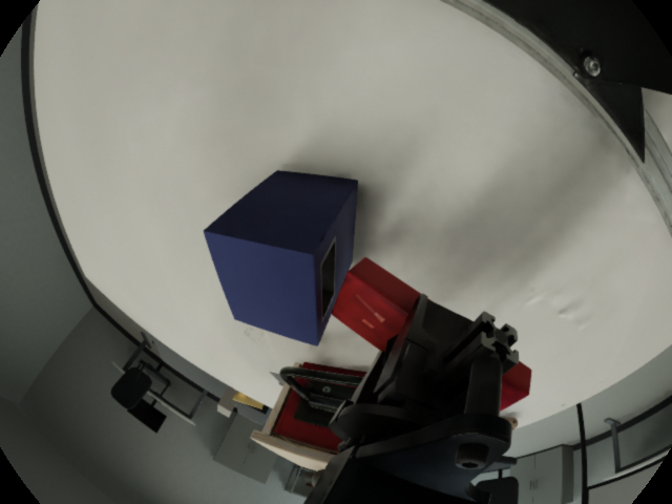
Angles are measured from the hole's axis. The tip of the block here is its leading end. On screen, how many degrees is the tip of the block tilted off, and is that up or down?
23.0°, up
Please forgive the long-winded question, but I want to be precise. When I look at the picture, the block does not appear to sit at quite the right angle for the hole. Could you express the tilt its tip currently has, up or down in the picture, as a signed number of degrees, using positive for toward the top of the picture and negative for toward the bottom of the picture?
+23.0°
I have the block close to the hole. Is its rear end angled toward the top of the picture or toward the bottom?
Bottom
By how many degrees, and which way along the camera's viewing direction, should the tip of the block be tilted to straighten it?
4.4° toward the camera
